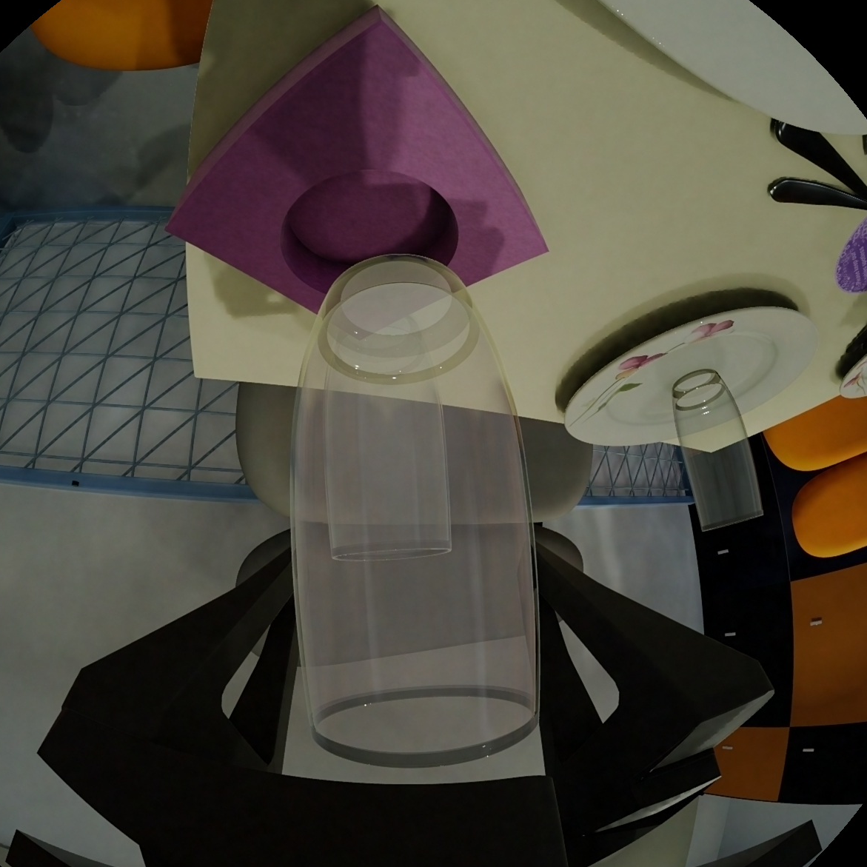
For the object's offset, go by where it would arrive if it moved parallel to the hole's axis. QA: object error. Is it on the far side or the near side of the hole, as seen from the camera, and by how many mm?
Far side, 18.5 mm
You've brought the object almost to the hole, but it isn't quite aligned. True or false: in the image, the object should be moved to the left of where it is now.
True
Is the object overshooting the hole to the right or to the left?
right
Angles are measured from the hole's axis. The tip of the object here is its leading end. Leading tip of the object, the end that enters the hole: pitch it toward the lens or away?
Toward the lens
